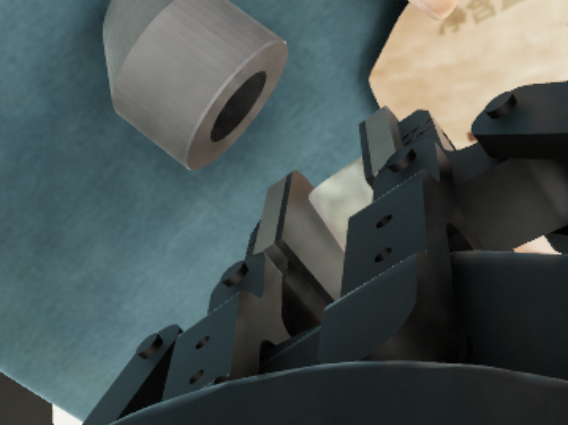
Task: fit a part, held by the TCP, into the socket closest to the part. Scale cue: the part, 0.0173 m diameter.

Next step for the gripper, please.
Tilt the part's back end 18.9 deg toward the top of the picture and 3.8 deg to the near side, pivoting on its leading end. Move the part 2.0 mm toward the bottom of the picture. Then guide it straight in.
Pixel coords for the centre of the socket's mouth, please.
[238, 106]
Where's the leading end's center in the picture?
[341, 172]
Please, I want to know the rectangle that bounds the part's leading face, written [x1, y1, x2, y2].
[306, 148, 377, 196]
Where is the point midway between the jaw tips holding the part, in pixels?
[357, 193]
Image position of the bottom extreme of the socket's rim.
[212, 142]
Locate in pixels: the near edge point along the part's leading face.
[338, 170]
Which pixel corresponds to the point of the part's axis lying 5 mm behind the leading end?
[355, 192]
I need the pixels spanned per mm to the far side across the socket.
1.3
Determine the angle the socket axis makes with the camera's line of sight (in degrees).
74.4
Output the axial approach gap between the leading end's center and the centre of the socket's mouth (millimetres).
25.6
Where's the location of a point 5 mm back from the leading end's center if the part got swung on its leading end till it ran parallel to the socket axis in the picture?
[361, 187]
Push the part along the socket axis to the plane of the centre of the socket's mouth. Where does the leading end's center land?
[244, 99]
